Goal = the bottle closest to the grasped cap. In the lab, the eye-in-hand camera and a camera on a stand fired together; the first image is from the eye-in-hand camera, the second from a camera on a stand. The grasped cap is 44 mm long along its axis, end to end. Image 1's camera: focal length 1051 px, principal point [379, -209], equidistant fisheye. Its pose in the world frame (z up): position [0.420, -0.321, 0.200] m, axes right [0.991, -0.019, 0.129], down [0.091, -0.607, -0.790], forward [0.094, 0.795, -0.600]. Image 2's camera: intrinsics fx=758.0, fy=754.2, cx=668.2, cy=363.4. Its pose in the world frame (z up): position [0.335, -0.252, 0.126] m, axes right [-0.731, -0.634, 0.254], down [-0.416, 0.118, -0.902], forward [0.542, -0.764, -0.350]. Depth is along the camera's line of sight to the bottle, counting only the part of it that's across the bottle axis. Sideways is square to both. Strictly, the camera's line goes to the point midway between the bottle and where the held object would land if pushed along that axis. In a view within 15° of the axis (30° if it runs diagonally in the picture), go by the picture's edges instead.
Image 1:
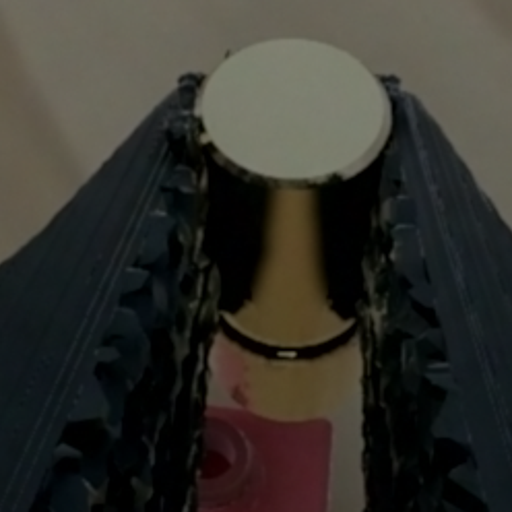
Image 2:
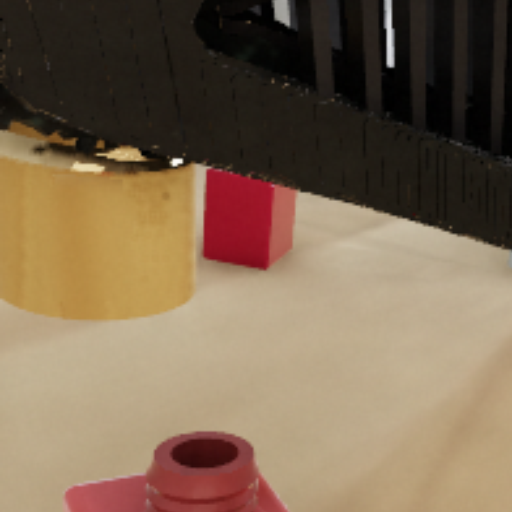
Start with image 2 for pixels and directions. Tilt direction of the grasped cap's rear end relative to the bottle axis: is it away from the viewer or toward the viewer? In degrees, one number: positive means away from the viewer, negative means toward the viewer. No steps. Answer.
-4
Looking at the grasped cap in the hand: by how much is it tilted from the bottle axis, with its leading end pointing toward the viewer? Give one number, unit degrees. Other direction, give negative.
-4
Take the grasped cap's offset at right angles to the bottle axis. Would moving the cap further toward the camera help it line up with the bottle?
Yes
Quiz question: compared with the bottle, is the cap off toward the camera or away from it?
Away from it
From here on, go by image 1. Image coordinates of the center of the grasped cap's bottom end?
[290, 350]
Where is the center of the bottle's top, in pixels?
[206, 453]
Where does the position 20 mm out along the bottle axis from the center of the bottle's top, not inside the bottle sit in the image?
[204, 401]
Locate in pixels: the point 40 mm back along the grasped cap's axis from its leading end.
[292, 133]
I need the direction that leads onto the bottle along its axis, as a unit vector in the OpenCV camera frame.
[-0.13, 0.79, 0.60]
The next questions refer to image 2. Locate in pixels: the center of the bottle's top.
[205, 452]
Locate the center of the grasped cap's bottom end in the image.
[101, 283]
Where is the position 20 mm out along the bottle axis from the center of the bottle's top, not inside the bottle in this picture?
[213, 291]
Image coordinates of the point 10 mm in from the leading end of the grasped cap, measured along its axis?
[94, 193]
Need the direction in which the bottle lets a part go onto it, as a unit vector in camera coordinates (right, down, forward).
[-0.25, 0.90, 0.35]
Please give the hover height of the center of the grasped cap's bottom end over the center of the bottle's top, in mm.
17.8 mm
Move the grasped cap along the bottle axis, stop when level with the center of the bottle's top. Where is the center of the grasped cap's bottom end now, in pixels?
[102, 429]
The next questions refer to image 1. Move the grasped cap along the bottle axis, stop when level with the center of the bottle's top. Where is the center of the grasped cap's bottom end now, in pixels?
[281, 402]
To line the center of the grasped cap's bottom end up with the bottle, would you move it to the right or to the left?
left
